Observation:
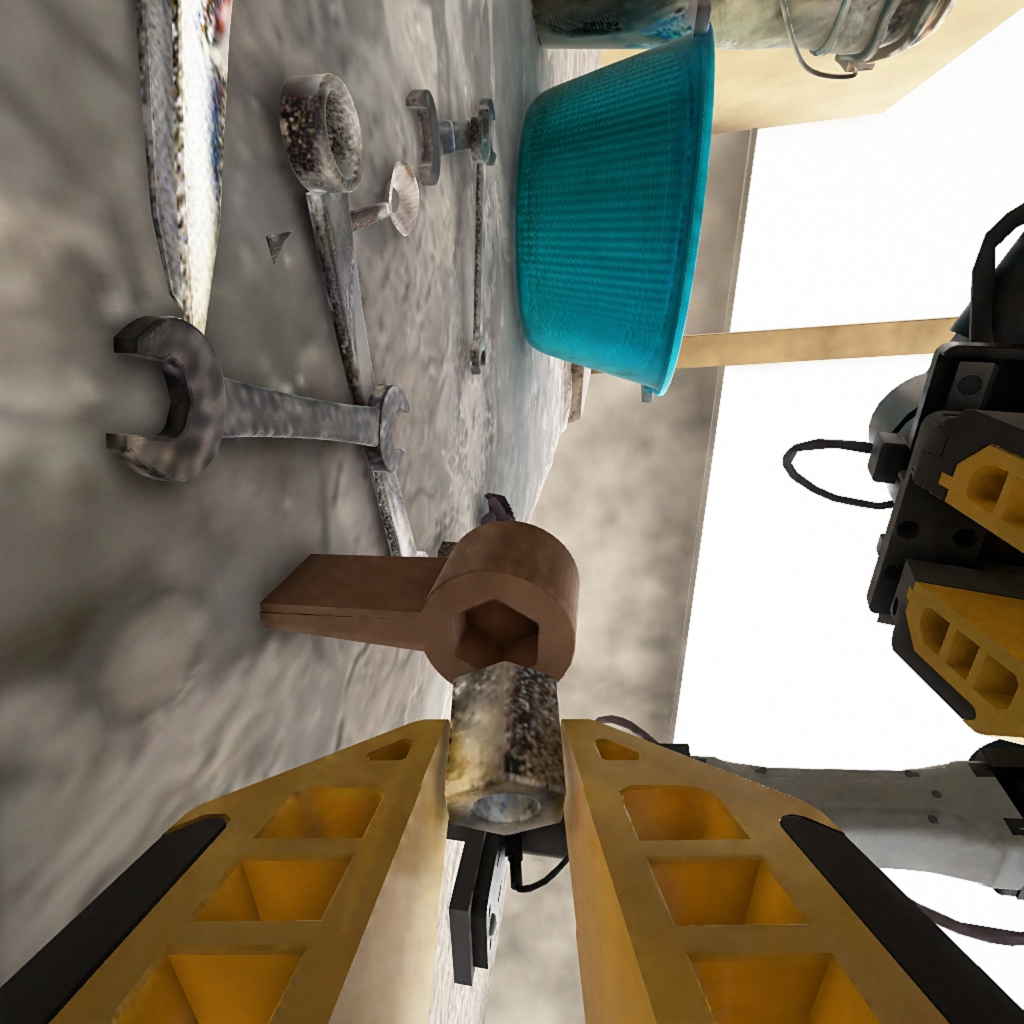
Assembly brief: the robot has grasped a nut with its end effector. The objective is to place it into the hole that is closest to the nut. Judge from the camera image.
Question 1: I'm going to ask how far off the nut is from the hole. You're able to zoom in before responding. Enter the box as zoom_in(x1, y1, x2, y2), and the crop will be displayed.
zoom_in(320, 490, 710, 880)
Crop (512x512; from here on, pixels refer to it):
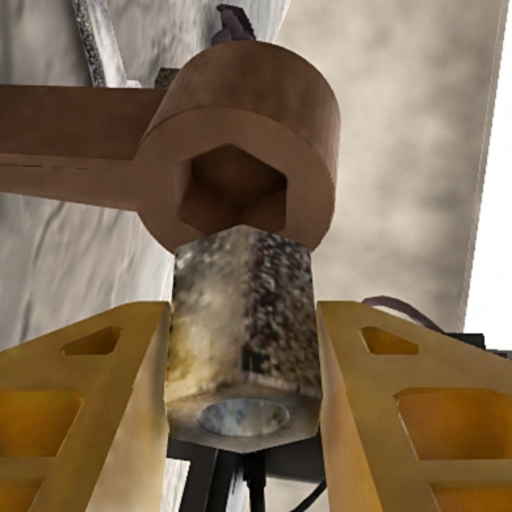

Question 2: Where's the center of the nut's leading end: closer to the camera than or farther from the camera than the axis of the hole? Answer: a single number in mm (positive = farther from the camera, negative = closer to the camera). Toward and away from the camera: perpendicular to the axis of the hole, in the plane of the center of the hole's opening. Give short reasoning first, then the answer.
Leading end at (243, 269), hole at (229, 197)
Gap along the axis ≈ 20.2 mm
Pushed straight in, it lands at (263, 178)
Its miss has a component of 26.7 px closer to the camera
Scale that way ≈ 5.09 px/mm
Offset = 26.7 / 5.09 = 5.2 mm
=> -5.2

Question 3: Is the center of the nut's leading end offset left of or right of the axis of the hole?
Right

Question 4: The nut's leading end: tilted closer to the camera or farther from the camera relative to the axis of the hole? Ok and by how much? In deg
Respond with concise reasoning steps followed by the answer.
Leading end at (243, 269)
10 mm back along its center line: (243, 342)
If it were straight, that would be at (229, 328)
The difference has a component of 13.6 px farther from the camera
At about 6.02 px/mm, that's 13.6 / 6.02 = 2.3 mm
Its back end leans asin(2.3 / 10) = 13° that way, so its leading end points closer to the camera
=> Closer, 13 deg

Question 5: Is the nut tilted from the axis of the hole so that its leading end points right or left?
Left

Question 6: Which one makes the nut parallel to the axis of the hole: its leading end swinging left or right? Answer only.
Right

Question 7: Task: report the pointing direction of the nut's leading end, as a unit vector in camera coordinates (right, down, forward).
[-0.01, -0.63, 0.77]

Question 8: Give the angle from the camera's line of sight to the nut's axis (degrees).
58 deg
